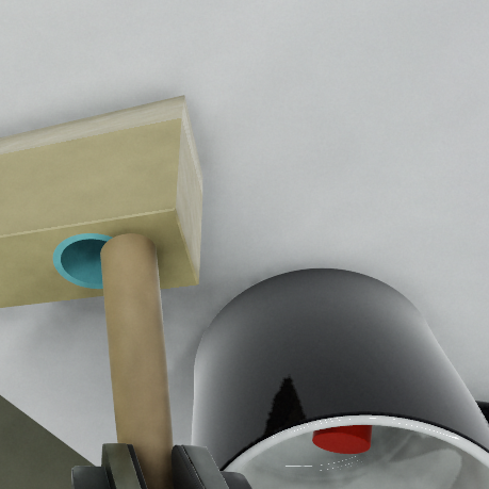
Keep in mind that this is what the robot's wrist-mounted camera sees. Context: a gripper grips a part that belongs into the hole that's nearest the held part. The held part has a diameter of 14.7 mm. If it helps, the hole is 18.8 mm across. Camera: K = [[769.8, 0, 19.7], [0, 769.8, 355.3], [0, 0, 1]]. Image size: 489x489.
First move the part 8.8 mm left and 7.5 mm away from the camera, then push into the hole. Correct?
Not yet. Swing the part's tail end 8° left, pivoting on its leading end. Then make that move, and push it straight in.

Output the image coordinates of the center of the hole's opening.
(94, 262)

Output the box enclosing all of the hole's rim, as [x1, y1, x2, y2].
[60, 238, 128, 284]

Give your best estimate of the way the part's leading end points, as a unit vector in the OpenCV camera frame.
[0.01, -0.82, 0.57]

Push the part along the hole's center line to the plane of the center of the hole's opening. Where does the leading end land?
(128, 247)

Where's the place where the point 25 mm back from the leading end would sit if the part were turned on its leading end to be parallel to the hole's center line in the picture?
(119, 328)

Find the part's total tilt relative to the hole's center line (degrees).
8
